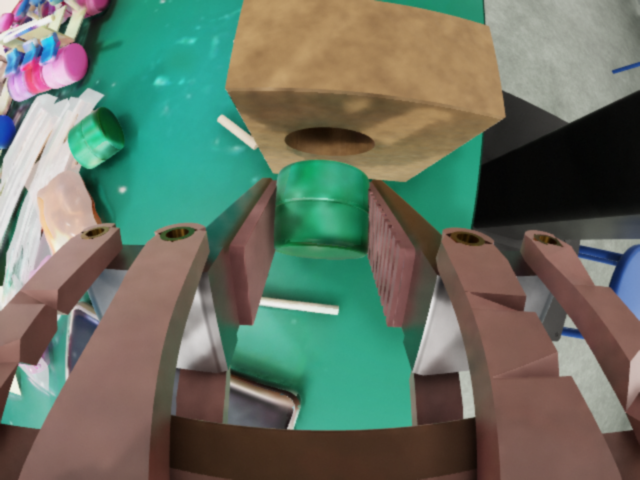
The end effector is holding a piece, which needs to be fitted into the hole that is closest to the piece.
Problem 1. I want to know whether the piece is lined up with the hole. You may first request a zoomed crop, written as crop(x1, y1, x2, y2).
crop(190, 70, 400, 280)
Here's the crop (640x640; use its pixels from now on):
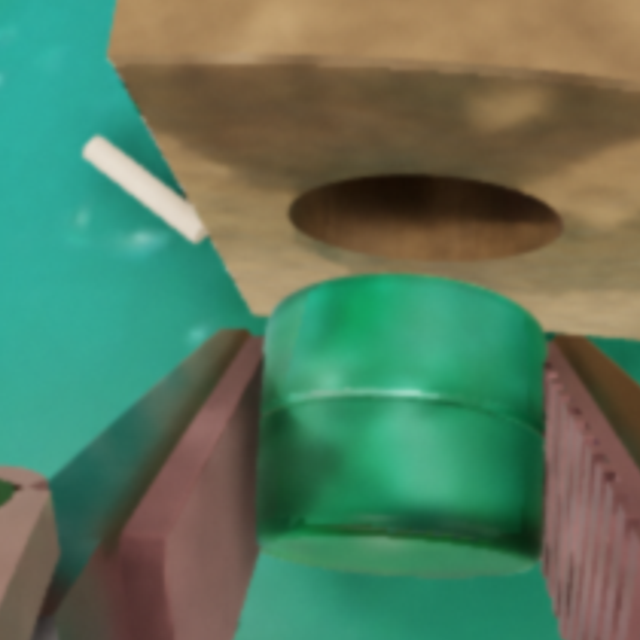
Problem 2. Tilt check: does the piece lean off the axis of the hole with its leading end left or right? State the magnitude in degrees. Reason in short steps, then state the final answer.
Leading end at (407, 327)
20 mm back along its center line: (395, 500)
If it were straight, that would be at (398, 503)
The difference has a component of 2.6 px left
At about 9.11 px/mm, that's 2.6 / 9.11 = 0.3 mm
Its back end leans asin(0.3 / 20) = 1° that way, so its leading end points right
Final answer: right, 1°
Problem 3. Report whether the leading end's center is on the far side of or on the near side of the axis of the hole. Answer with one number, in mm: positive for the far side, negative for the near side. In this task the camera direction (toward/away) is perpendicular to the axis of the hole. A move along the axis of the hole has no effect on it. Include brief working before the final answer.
Leading end at (407, 327), hole at (425, 223)
Gap along the axis ≈ 14.5 mm
Pushed straight in, it lands at (413, 207)
Its miss has a component of 15.0 px to the near side
Scale that way ≈ 2.68 px/mm
Offset = 15.0 / 2.68 = 5.6 mm
Final answer: -5.6
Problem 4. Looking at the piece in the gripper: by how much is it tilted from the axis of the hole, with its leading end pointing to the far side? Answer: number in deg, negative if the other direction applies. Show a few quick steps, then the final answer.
If it were straight, the piece would be seen about 78° from end-on
It's seen about 68° from end-on
Its back end leans 78 - 68 = 10° to the near side, so its leading end points to the far side
Final answer: +10
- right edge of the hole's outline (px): (562, 232)
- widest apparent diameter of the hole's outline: 277 px
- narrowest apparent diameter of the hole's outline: 86 px
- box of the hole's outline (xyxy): [287, 174, 564, 261]
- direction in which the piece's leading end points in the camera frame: [0.07, -0.98, 0.19]
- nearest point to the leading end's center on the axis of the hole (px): (420, 338)
